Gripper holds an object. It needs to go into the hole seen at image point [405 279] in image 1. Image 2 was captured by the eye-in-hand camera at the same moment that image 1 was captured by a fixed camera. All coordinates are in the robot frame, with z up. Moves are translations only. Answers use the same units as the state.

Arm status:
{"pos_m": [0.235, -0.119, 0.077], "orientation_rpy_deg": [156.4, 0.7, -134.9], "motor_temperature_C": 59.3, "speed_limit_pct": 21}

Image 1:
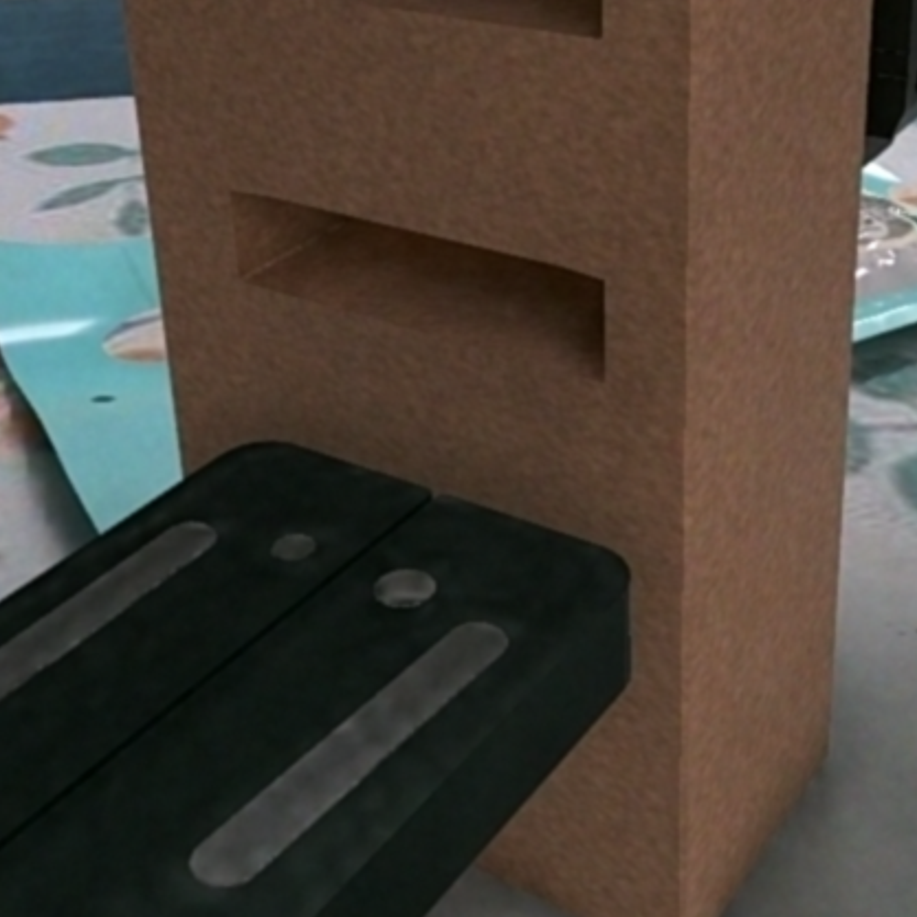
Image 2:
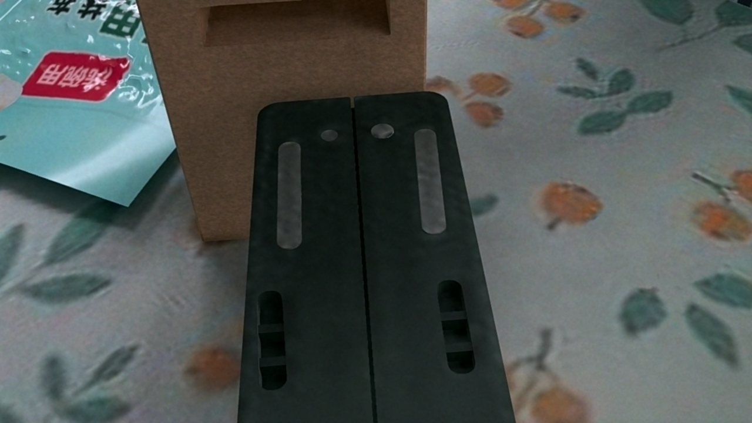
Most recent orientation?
[156.4, 0.7, -134.9]
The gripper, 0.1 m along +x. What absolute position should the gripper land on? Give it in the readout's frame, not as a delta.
[0.335, -0.119, 0.077]
